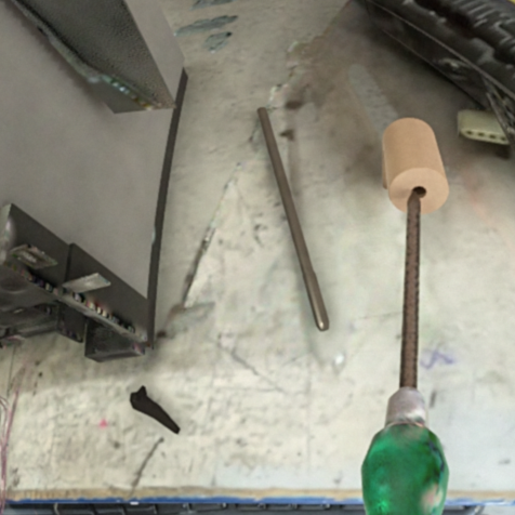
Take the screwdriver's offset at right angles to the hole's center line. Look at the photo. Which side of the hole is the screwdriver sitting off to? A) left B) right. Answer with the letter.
A

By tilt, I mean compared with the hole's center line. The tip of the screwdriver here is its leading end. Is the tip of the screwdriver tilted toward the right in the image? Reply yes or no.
yes

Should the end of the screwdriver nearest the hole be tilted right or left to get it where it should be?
left
